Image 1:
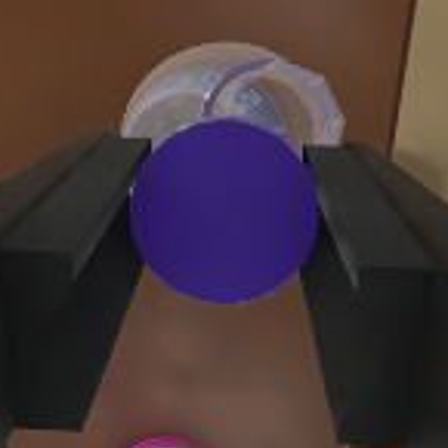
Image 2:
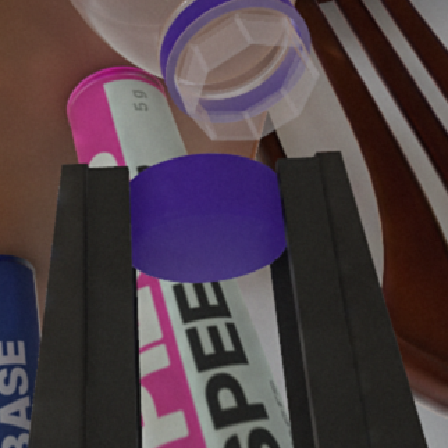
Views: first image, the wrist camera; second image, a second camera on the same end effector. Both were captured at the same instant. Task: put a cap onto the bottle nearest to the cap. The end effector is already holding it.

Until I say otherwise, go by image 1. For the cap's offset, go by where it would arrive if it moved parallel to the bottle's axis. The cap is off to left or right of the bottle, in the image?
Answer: Left
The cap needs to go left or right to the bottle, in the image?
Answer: Right
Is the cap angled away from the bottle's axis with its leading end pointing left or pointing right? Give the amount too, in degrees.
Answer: Right, 11.8 degrees
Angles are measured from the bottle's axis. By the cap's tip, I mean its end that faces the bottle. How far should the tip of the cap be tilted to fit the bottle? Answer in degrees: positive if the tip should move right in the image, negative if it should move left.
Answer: -11.8°
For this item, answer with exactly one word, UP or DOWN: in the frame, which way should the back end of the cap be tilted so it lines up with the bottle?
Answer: UP
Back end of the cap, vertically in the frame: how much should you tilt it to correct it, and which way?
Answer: 7.6°, up
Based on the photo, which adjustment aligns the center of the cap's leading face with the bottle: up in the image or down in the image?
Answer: Up
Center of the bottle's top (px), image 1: (282,126)
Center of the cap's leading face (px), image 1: (224,204)
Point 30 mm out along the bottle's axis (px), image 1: (337,107)
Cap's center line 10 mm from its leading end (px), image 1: (223,214)
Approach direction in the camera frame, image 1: [-0.19, -0.05, 0.98]
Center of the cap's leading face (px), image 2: (202,199)
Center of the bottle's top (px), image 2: (254,93)
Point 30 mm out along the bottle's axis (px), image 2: (316,209)
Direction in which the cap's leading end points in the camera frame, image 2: [-0.07, -0.83, 0.55]
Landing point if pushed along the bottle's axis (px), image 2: (188,163)
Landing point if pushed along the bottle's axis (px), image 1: (215,202)
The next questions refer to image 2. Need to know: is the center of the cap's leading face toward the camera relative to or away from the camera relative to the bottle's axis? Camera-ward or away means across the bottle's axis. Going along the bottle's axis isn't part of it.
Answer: Away
